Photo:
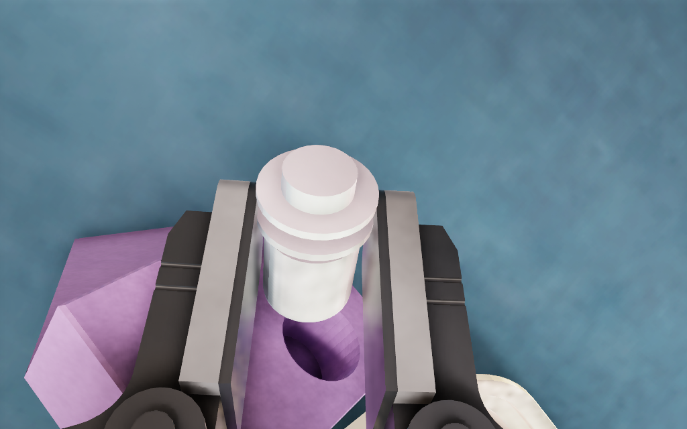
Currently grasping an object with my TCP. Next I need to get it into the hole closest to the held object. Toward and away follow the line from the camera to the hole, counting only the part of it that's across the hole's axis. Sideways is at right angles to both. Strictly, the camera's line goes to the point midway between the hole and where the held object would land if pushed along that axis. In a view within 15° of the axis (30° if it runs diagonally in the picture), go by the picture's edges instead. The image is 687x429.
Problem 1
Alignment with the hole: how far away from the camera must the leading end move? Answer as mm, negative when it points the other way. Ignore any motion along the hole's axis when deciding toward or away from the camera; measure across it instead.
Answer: 3.1
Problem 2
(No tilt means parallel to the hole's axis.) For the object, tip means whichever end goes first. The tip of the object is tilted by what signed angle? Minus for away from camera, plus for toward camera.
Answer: -15°
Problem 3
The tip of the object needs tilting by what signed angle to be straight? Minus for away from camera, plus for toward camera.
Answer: +15°
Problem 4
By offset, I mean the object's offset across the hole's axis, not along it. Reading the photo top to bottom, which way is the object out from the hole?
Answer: Toward the top
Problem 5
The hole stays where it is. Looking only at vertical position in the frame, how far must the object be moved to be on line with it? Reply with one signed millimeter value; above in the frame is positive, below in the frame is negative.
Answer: -9.2 mm
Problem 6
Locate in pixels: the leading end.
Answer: x=306, y=289
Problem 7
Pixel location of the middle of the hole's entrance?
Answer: x=322, y=339
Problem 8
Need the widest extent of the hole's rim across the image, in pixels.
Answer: 90 px
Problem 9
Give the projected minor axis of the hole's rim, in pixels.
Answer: 67 px
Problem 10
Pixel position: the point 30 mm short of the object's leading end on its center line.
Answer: x=319, y=176
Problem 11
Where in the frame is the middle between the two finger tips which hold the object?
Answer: x=313, y=249
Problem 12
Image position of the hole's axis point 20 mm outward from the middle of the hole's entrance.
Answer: x=375, y=289
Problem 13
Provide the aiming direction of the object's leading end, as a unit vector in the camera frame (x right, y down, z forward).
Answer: [-0.11, 0.69, 0.72]
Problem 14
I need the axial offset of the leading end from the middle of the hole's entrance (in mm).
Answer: 10.0 mm
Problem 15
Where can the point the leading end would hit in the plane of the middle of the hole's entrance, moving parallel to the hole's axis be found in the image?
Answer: x=283, y=314
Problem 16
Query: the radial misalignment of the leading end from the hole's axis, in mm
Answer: 9.7 mm
